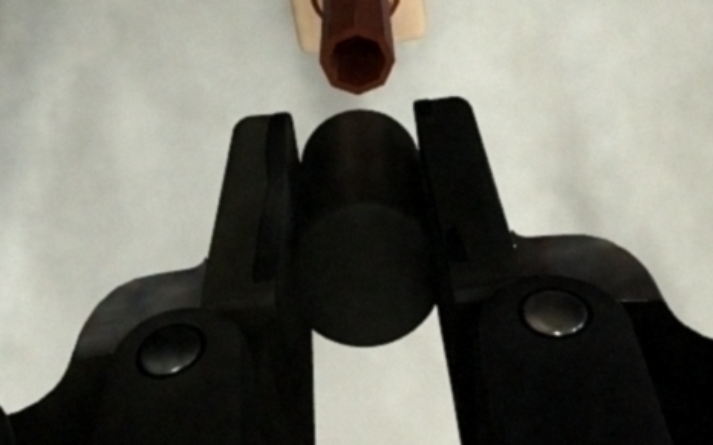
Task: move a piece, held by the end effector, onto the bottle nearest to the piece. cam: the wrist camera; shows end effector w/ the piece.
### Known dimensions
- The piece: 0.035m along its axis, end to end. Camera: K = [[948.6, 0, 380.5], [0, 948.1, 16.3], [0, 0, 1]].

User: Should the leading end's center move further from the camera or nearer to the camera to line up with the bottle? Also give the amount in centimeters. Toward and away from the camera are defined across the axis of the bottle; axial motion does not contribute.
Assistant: 0.2 cm nearer
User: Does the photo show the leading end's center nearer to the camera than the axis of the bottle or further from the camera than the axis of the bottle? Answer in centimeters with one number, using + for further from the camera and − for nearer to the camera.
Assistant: 0.2
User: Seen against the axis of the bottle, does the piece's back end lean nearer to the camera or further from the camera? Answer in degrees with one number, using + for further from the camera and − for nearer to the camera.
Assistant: -13
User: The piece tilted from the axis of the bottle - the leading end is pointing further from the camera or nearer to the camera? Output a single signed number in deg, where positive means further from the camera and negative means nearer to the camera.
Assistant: 13
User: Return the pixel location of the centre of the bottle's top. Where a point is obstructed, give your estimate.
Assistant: (357,61)
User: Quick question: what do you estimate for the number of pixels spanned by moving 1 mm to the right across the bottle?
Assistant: 5.9
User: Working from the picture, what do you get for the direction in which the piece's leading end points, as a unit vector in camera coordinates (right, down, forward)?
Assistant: [-0.03, -0.18, 0.98]
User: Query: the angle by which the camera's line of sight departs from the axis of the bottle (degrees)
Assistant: 26
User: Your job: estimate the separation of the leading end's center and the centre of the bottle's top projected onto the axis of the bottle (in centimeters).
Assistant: 2.9
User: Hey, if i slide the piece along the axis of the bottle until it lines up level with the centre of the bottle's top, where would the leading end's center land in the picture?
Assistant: (357,74)
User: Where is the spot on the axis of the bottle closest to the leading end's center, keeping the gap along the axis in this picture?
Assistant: (359,151)
